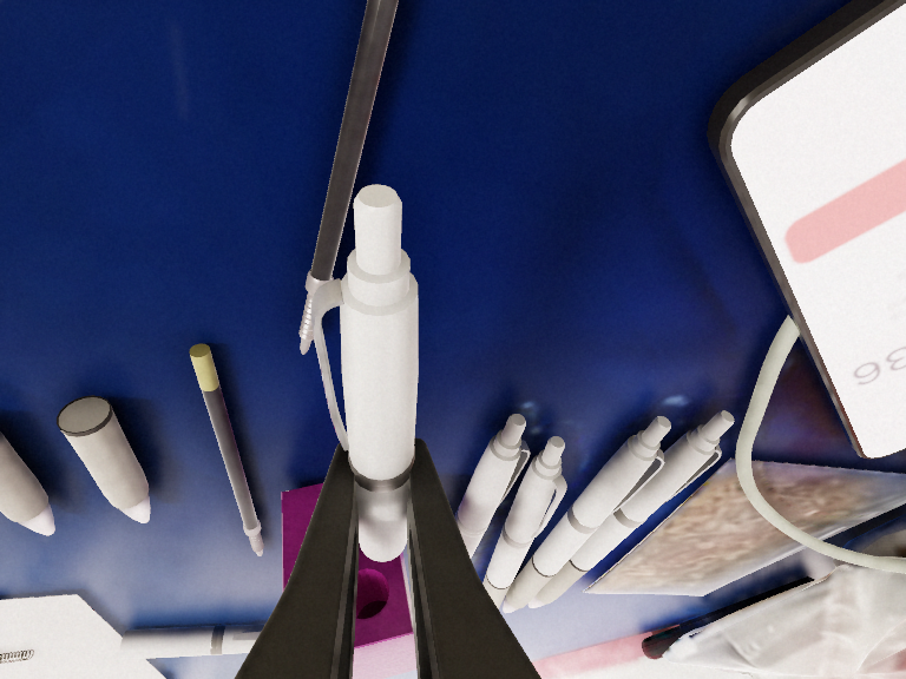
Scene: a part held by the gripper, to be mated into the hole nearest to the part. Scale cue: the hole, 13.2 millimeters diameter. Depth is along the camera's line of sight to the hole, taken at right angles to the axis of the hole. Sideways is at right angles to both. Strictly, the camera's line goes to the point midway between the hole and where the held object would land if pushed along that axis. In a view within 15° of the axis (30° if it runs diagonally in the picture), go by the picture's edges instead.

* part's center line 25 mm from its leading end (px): x=381, y=491
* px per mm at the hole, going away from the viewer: 3.7
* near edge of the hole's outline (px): x=372, y=616
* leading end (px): x=383, y=537
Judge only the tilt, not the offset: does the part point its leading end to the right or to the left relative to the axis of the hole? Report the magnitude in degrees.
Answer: 5 degrees left
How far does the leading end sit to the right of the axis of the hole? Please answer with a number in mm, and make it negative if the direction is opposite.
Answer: 8.6
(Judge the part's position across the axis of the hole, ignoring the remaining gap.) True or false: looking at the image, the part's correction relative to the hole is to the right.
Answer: False
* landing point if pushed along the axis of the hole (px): x=395, y=581
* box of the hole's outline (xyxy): [340, 568, 389, 619]
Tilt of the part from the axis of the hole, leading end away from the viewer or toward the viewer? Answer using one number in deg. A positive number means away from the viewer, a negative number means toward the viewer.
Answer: 6
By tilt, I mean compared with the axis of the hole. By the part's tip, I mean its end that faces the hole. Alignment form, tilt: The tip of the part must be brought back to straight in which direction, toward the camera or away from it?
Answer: The tip must be brought back 6° toward the camera.
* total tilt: 8 degrees
